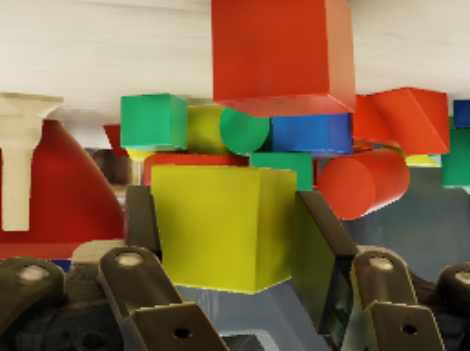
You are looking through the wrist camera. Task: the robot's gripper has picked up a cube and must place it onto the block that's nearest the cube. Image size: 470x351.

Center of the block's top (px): (288, 108)
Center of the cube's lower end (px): (227, 167)
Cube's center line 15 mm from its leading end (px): (225, 226)
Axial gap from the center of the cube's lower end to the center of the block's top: 15 mm
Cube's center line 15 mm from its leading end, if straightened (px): (227, 226)
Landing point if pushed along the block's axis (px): (227, 110)

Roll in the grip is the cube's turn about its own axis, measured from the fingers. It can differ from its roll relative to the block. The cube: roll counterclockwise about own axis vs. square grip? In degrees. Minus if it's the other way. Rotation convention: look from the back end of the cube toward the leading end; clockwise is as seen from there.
34

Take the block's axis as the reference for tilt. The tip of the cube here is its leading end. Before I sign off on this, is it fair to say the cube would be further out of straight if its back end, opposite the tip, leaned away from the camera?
Yes

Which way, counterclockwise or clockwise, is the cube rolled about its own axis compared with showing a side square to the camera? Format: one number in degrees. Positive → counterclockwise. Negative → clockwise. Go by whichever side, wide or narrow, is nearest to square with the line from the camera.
23

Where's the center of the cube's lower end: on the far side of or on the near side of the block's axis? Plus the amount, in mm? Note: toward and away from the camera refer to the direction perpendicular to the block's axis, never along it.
Unclear from this view: somewhere between 0 mm and 13 mm to the far side. I'd look again from closer, or from another side.

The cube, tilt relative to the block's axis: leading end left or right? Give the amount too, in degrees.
2° right

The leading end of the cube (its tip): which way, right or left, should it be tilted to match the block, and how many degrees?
Left, 2°
